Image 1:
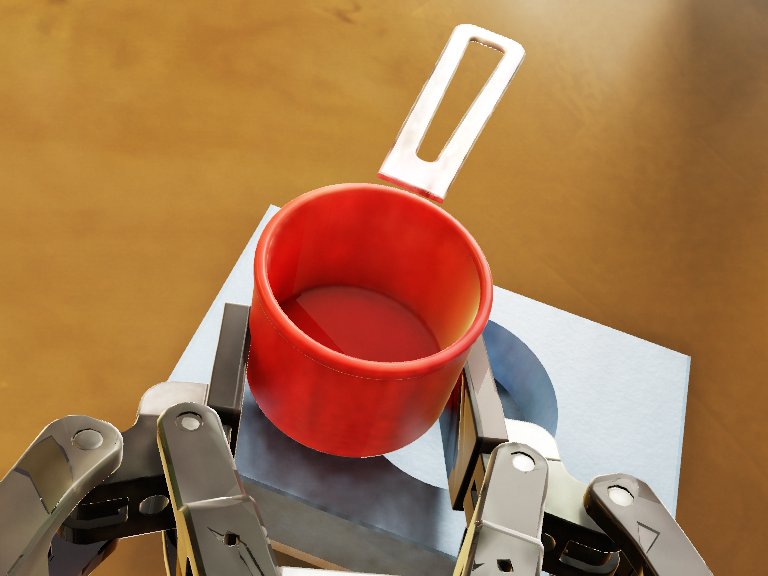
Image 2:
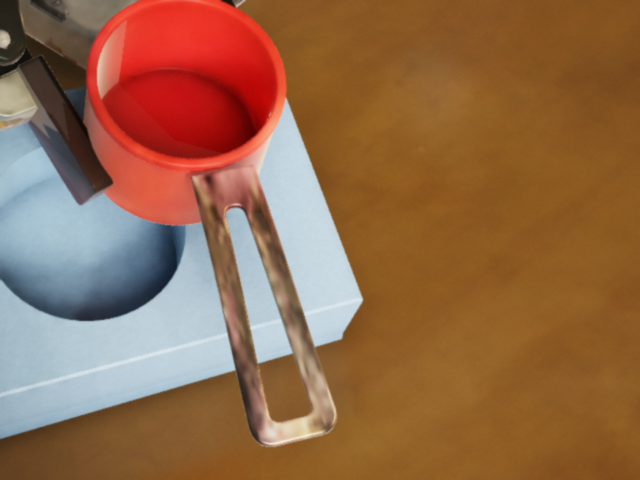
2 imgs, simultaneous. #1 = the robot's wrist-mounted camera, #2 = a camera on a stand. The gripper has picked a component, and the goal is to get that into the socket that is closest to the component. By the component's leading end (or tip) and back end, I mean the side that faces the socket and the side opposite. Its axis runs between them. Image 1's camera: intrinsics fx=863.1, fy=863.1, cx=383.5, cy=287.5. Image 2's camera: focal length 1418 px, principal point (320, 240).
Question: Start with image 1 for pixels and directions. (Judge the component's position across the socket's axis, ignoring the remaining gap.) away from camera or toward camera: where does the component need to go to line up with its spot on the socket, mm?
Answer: away from camera, 13 mm
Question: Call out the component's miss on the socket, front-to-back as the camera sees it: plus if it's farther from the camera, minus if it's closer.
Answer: -13 mm
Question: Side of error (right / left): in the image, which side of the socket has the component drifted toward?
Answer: Left
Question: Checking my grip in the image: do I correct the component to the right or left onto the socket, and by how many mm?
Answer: Right, 27 mm
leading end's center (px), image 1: (349, 364)
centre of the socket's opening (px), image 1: (456, 393)
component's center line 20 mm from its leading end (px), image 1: (363, 315)
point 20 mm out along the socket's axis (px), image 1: (476, 350)
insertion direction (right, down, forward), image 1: [-0.18, 0.61, 0.77]
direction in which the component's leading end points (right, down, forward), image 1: [-0.19, 0.61, 0.77]
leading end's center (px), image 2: (173, 143)
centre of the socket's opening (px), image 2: (86, 227)
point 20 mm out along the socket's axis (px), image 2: (90, 195)
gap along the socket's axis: 14 mm
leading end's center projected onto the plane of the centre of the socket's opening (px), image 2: (168, 166)
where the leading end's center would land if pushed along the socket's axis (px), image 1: (341, 394)
